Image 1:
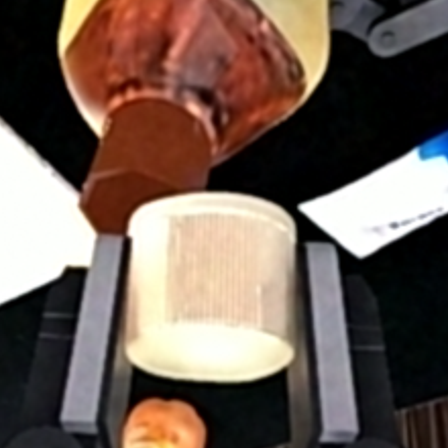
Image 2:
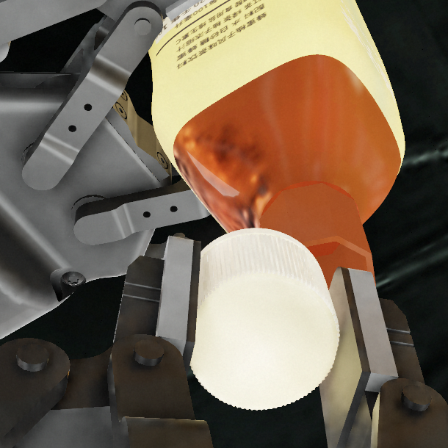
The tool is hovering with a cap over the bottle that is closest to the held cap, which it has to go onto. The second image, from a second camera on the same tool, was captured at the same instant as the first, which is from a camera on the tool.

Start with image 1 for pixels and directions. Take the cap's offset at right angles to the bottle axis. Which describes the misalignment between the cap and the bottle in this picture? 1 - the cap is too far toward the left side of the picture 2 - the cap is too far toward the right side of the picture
2

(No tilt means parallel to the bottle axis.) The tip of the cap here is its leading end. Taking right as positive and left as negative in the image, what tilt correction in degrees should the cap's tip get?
8.4°

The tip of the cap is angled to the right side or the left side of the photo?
It is angled to the left side.

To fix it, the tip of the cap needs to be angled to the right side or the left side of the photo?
It needs to be angled to the right side.

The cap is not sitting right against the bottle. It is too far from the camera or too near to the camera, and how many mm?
Too near to the camera, by 4.8 mm.

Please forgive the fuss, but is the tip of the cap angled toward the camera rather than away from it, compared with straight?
Yes

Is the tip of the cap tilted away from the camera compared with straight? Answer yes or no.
no

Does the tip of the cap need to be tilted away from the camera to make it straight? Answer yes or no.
yes
